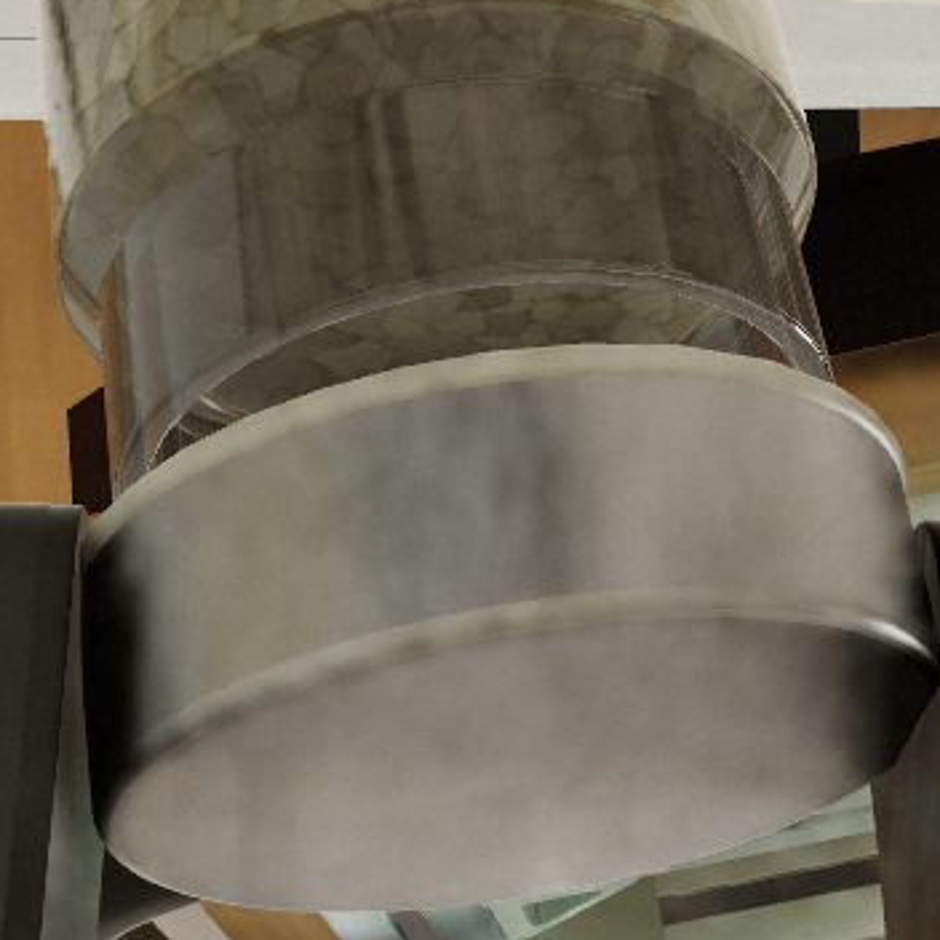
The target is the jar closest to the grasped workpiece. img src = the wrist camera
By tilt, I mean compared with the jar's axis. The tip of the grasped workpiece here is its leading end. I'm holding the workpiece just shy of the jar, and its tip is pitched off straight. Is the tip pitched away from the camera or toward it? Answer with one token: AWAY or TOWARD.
TOWARD
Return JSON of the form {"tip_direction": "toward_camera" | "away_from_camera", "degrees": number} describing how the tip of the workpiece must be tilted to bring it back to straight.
{"tip_direction": "away_from_camera", "degrees": 3.5}
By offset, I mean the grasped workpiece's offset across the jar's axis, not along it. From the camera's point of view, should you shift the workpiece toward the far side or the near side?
The near side
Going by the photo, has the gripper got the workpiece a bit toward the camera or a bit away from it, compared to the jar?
A bit away from the camera, 5.1 mm.
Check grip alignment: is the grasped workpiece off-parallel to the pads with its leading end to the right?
no
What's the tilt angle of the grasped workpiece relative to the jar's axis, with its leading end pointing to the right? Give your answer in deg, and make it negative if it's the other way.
0.5
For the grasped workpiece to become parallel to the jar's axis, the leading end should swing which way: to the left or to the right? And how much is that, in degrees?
left, 0.5°
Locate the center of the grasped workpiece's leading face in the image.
(493, 543)
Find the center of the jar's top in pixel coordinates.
(482, 473)
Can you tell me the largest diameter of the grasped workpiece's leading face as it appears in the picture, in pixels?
845 px
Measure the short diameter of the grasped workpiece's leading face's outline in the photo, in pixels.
341 px
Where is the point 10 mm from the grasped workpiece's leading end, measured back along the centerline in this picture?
(521, 716)
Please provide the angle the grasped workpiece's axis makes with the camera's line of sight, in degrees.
66.4°
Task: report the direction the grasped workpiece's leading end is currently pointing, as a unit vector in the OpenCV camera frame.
[-0.17, -0.86, 0.47]
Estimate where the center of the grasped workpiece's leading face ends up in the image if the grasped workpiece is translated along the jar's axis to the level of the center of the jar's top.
(489, 517)
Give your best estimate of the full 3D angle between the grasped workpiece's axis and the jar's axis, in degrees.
3.5°
